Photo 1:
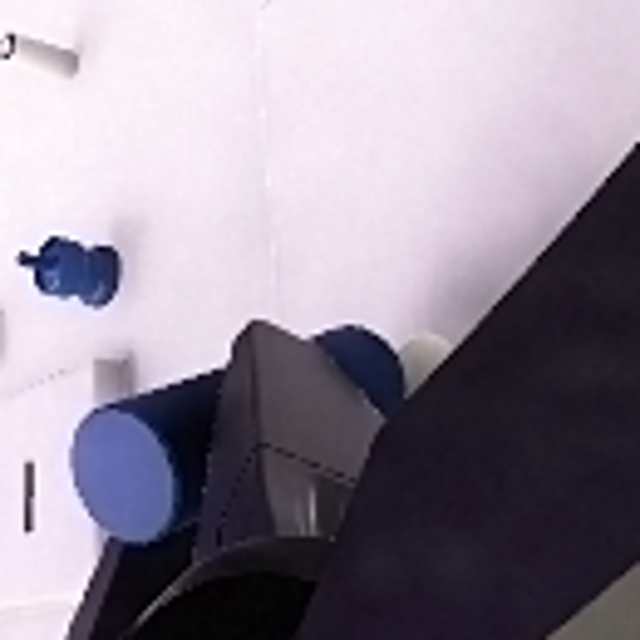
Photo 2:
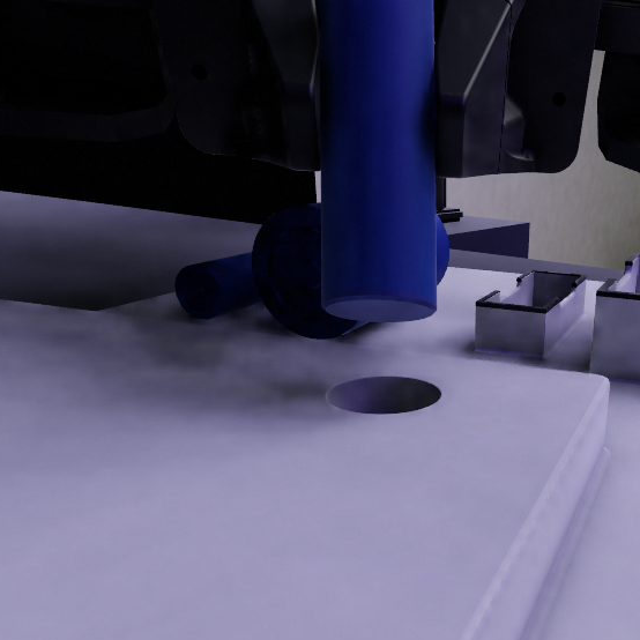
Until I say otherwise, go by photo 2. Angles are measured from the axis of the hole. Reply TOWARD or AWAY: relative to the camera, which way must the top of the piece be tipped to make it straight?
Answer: TOWARD

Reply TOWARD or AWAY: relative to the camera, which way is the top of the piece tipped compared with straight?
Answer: AWAY
